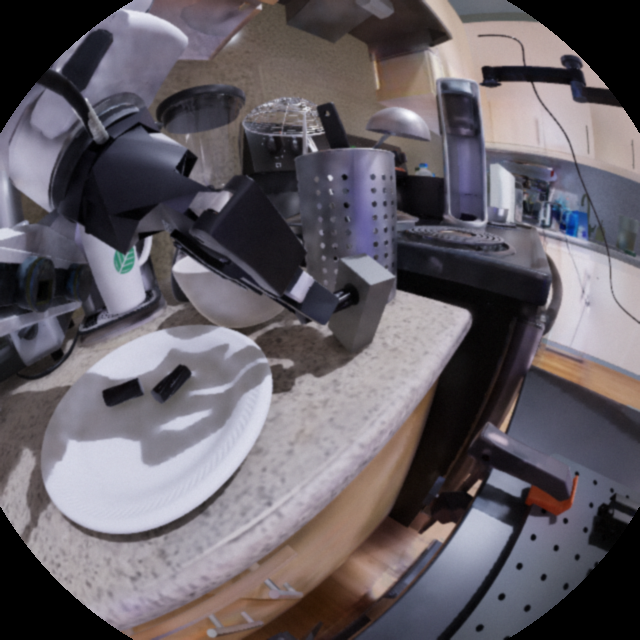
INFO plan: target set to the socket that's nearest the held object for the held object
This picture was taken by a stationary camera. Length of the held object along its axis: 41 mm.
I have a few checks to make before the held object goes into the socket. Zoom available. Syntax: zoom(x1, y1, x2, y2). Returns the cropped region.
zoom(280, 230, 380, 330)
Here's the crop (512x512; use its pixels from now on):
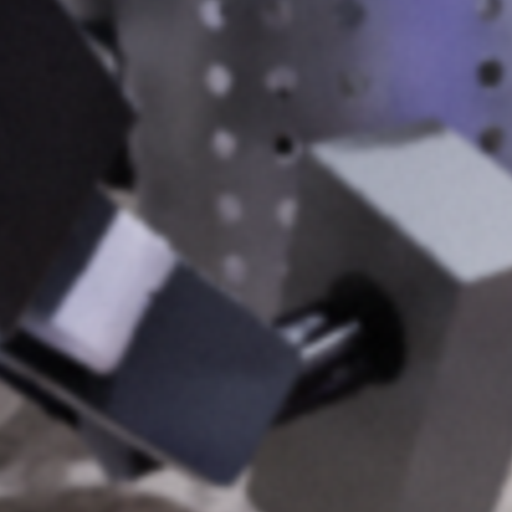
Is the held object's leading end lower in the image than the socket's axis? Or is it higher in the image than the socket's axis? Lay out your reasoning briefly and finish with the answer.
Leading end at [340, 348], socket at [365, 329]
Gap along the axis ≈ 4.3 mm
Pushed straight in, it lands at [363, 340]
Its miss has a component of 9.9 px toward the bottom of the picture
Scale that way ≈ 6.69 px/mm
Offset = 9.9 / 6.69 = 1.5 mm
Final answer: lower
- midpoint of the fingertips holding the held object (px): [202, 407]
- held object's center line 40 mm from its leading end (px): [104, 430]
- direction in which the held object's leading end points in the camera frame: [0.84, -0.32, 0.44]
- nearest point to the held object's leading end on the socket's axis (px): [343, 336]
